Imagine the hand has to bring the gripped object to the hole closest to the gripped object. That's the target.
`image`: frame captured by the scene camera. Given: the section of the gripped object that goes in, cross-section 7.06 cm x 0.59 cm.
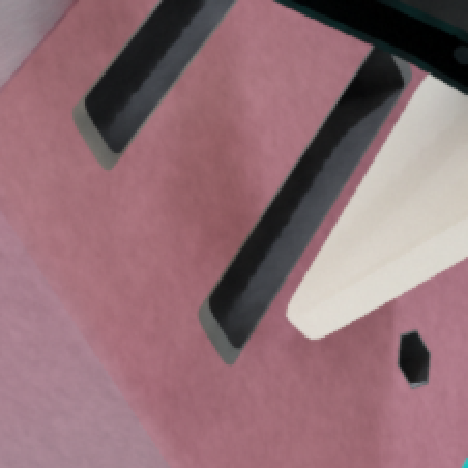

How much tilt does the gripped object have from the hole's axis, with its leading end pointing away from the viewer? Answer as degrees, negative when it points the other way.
9

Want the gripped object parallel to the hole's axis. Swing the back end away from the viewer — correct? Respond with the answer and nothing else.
yes

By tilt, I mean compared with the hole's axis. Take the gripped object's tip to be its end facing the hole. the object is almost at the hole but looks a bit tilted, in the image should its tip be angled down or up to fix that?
its tip should be angled up.

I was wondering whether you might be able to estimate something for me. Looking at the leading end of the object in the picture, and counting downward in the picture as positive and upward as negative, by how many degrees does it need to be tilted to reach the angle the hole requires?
-15°

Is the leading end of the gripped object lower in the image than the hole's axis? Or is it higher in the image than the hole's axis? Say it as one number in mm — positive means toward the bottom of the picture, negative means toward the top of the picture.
4.8
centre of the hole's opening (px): [313, 185]
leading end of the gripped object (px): [365, 203]
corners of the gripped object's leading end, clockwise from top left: [420, 77], [444, 101], [303, 344], [276, 317]
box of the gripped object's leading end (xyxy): [276, 77, 444, 344]
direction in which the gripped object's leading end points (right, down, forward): [-0.50, 0.35, 0.80]
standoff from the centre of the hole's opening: 8.5 mm
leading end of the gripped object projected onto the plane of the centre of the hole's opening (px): [321, 213]
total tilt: 18°
